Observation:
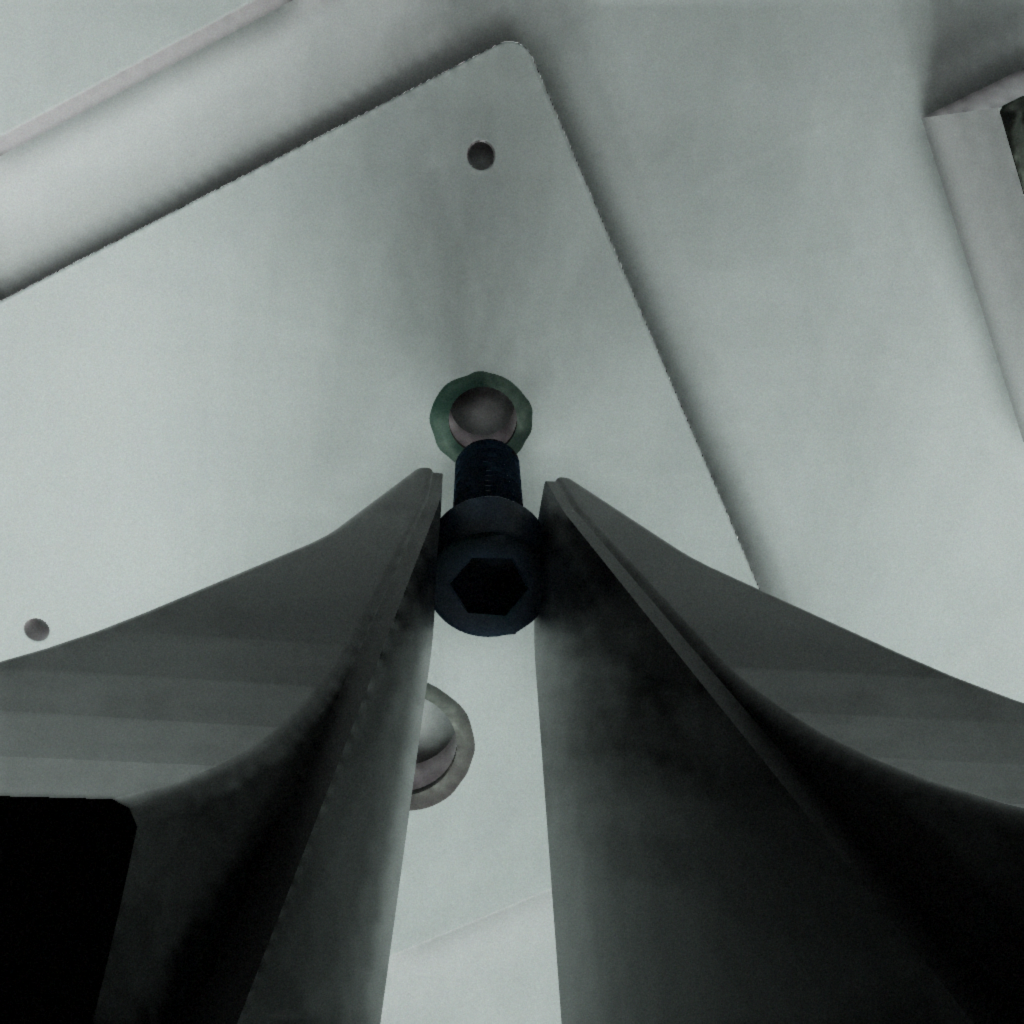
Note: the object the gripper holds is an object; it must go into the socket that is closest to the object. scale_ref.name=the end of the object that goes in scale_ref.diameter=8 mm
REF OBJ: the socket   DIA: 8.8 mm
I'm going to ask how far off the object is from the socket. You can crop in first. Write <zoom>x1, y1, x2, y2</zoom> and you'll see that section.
<zoom>390, 340, 650, 600</zoom>
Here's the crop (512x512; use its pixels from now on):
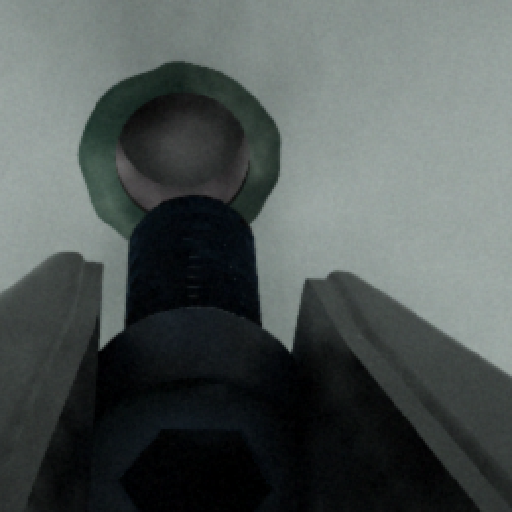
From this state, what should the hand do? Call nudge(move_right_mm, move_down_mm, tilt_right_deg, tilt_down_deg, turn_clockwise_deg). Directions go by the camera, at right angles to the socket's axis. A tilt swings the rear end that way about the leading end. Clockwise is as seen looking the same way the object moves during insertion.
nudge(-0.4, -4.4, 1, -9, 0)
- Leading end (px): (191, 250)
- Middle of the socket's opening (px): (183, 158)
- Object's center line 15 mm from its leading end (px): (193, 362)
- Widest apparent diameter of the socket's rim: 135 px
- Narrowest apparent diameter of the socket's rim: 131 px
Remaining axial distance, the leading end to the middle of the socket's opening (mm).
Unclear when looking along the axis: roughly 3 to 17 mm. A side view would settle it.
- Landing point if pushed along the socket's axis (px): (189, 222)
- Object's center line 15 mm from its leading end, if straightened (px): (197, 322)
